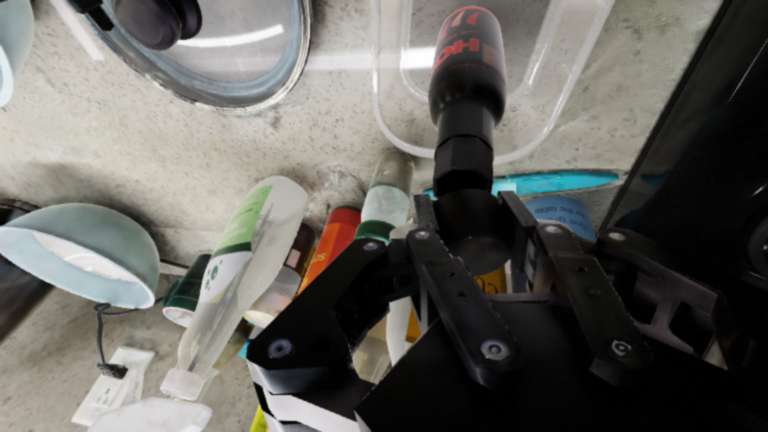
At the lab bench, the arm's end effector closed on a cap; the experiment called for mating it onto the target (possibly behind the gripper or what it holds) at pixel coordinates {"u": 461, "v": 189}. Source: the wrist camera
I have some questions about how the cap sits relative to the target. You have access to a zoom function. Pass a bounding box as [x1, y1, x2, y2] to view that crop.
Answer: [370, 130, 520, 280]
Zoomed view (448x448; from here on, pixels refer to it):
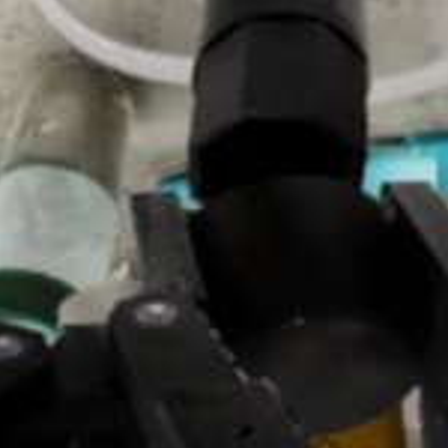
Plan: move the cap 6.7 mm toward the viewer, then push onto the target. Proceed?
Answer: No. Tilt the cap's back end 11.4° to the left, pivoting on its leading end. Then make that move, and guide it straight on.
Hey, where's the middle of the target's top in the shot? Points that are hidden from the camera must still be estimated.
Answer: (274, 176)
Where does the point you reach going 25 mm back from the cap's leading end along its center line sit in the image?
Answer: (304, 384)
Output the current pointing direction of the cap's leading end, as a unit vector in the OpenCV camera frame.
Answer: [-0.02, -0.77, 0.64]
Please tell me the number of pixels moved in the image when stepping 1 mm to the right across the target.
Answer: 6.5
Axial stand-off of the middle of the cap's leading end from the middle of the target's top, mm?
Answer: 9.5 mm
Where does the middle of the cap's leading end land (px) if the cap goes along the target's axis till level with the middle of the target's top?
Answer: (278, 205)
